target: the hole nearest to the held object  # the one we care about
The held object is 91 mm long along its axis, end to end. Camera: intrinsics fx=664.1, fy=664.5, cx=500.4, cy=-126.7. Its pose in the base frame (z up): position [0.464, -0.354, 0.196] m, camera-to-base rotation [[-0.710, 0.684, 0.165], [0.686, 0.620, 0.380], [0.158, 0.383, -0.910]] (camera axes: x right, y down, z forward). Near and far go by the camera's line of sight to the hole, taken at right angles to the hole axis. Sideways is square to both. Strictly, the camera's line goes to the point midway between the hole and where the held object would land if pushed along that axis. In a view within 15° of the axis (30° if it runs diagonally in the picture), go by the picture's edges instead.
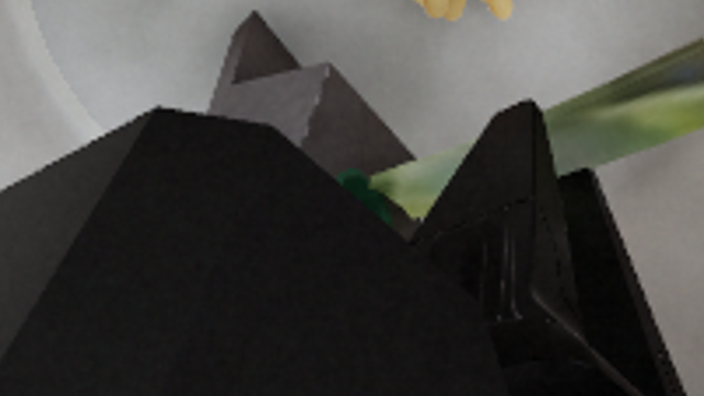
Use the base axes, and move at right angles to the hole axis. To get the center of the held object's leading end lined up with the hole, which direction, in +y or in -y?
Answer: -y

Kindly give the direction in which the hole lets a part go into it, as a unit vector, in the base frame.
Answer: [0.89, -0.33, -0.31]

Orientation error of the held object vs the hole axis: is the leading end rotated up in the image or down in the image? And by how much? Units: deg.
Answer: down, 9°

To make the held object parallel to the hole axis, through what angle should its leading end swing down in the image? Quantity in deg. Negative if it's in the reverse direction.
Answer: -9

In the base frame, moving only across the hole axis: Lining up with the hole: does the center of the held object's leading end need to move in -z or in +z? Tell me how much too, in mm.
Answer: +z, 6.4 mm

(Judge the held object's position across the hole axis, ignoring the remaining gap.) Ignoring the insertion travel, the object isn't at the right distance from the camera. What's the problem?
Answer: It's too far from the camera.

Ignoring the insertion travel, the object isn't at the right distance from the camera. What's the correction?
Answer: Bring it closer to the camera.

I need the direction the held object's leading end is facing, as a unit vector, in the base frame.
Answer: [0.95, -0.17, -0.25]

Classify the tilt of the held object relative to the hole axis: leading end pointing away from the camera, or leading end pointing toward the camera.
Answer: away

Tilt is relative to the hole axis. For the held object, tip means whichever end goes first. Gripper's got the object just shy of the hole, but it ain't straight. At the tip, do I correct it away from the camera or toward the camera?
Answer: Toward

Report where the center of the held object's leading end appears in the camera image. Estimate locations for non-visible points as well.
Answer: (391, 194)

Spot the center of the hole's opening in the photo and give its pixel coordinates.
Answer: (366, 203)

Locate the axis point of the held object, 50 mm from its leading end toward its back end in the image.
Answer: (560, 129)

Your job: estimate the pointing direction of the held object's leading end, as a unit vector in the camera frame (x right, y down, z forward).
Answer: [-0.83, 0.45, 0.32]

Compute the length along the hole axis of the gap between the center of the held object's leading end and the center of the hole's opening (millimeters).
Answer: 1.4 mm

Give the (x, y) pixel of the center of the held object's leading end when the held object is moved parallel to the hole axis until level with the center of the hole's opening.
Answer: (386, 195)

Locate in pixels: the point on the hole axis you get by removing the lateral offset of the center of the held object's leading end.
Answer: (370, 202)

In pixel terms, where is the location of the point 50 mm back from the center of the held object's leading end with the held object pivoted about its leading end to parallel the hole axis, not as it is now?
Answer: (576, 163)
